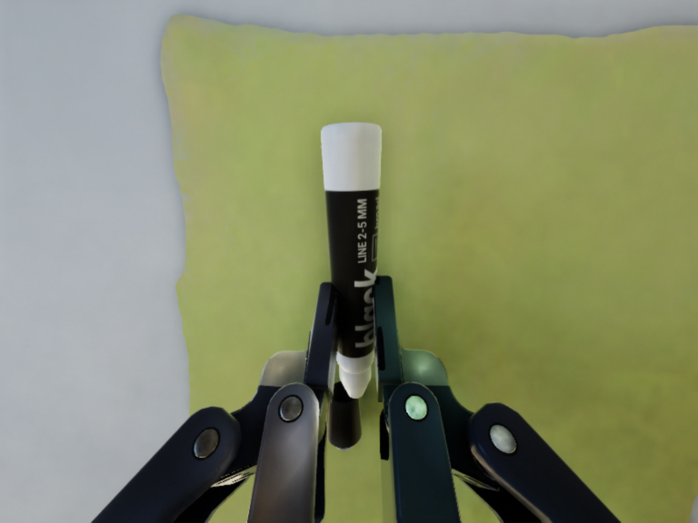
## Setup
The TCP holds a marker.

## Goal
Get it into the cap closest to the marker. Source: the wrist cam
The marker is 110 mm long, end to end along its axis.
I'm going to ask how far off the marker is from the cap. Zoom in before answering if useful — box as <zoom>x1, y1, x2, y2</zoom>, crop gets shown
<zoom>250, 270, 440, 460</zoom>
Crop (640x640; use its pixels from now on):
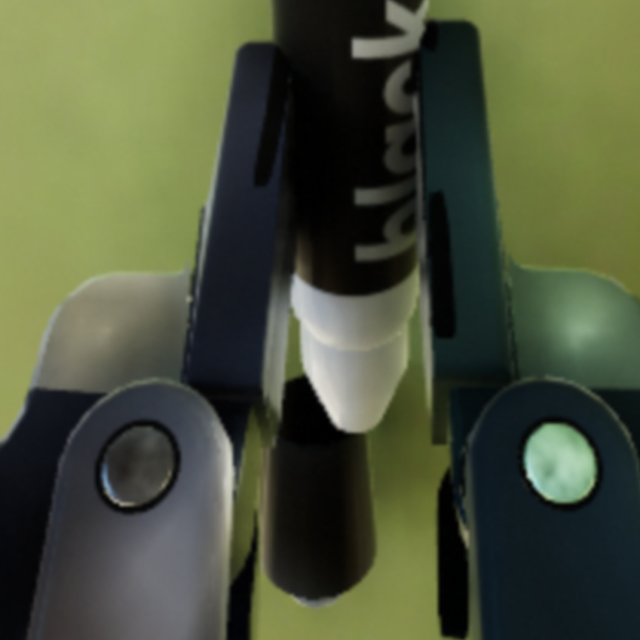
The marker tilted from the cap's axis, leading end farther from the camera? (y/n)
yes
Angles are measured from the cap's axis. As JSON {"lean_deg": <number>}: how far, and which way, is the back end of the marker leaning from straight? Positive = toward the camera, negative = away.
{"lean_deg": 11}
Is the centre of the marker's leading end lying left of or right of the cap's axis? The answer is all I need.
right
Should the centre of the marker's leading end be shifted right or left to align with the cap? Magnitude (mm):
left, 6.0 mm
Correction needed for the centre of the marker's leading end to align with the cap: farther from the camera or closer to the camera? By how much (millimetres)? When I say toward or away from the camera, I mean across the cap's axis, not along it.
farther, 5.7 mm
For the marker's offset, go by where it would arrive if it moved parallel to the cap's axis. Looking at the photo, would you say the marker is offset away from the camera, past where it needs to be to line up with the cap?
No
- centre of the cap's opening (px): [314, 409]
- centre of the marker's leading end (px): [355, 407]
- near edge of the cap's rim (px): [313, 448]
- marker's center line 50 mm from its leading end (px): [351, 100]
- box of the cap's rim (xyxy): [265, 376, 363, 447]
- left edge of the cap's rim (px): [265, 410]
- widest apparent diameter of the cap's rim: 98 px
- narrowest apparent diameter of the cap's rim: 72 px
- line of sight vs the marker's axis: 39 deg
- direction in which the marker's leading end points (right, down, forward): [0.02, 0.93, 0.36]
